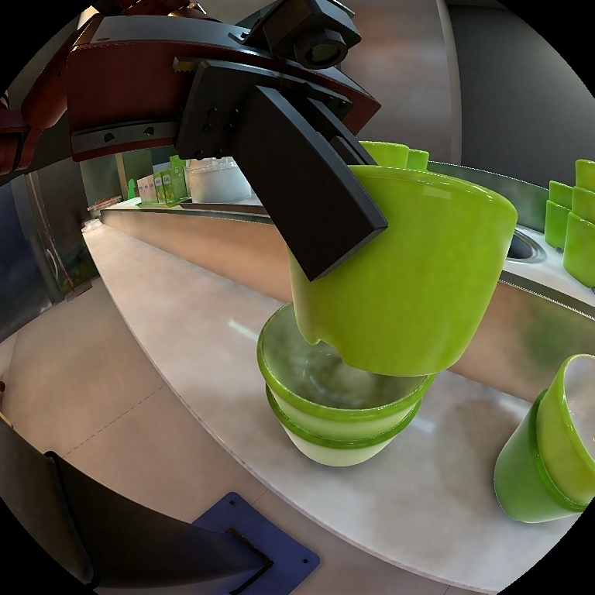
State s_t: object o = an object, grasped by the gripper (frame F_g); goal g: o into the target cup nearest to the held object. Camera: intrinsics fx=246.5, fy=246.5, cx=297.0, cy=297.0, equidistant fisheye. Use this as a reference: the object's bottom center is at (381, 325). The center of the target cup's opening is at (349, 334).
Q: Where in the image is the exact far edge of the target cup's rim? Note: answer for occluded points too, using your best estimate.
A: (358, 289)
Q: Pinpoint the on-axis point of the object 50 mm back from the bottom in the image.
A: (396, 230)
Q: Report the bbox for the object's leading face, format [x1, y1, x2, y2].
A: [296, 297, 462, 377]
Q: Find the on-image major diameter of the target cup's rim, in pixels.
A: 172 px
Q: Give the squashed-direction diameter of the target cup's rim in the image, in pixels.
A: 119 px
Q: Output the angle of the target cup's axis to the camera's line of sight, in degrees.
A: 49.0 degrees
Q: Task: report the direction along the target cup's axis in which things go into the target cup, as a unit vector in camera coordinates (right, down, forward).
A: [0.07, 0.84, 0.54]
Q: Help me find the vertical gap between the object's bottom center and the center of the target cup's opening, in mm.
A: 13.7 mm
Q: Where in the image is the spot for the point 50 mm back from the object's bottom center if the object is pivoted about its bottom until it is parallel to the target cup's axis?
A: (393, 234)
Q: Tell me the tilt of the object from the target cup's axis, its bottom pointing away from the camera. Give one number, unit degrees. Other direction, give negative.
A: -14.2
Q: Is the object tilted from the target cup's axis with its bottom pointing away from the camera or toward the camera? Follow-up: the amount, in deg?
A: toward, 14.2 degrees
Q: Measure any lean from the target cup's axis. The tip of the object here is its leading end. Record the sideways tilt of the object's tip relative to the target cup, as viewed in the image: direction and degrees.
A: Left, 2.4°
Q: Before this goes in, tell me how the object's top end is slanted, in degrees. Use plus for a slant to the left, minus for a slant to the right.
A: -2.4°
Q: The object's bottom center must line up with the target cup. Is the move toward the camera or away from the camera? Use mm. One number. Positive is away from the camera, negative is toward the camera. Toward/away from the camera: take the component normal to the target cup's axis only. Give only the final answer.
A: 5.9
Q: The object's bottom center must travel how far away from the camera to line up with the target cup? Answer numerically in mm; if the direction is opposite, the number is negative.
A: 5.9
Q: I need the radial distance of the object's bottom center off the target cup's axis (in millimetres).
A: 18.5 mm
